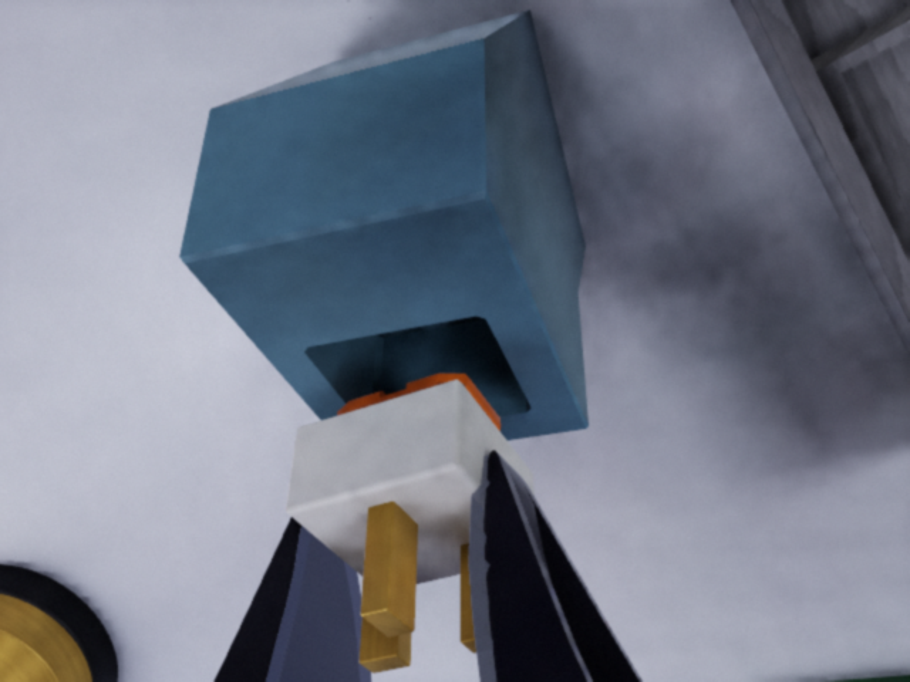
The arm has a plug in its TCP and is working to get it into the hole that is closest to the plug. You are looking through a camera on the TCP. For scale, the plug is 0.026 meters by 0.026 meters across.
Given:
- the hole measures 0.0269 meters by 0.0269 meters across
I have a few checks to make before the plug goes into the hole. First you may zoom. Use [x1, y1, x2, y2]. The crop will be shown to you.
[90, 152, 620, 682]
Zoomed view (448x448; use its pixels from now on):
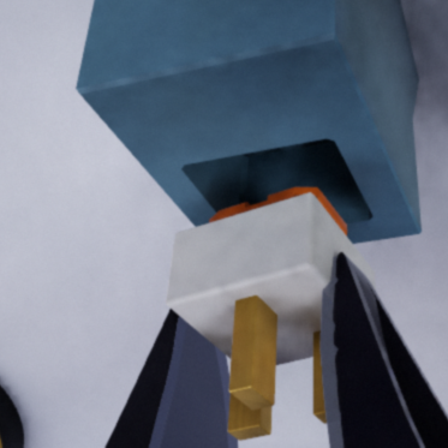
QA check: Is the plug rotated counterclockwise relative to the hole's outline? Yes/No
Yes
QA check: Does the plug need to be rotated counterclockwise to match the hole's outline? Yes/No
No
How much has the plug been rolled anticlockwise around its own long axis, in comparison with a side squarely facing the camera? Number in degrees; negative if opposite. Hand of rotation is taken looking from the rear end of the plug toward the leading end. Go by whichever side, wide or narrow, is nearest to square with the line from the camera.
29
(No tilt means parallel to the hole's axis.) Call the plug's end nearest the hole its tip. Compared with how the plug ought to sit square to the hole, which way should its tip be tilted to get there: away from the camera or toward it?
Toward it
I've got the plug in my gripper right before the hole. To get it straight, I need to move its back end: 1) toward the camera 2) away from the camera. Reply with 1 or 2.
2
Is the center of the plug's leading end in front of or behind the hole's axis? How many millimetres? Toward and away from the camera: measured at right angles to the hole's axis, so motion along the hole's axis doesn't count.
3 mm behind
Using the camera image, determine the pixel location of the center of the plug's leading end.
(278, 221)
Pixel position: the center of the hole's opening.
(281, 193)
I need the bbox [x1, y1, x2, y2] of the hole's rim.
[178, 137, 374, 240]
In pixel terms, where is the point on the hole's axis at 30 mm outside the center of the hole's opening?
(276, 357)
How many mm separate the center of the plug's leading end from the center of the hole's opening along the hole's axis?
4 mm
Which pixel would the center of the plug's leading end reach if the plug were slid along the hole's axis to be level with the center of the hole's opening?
(278, 204)
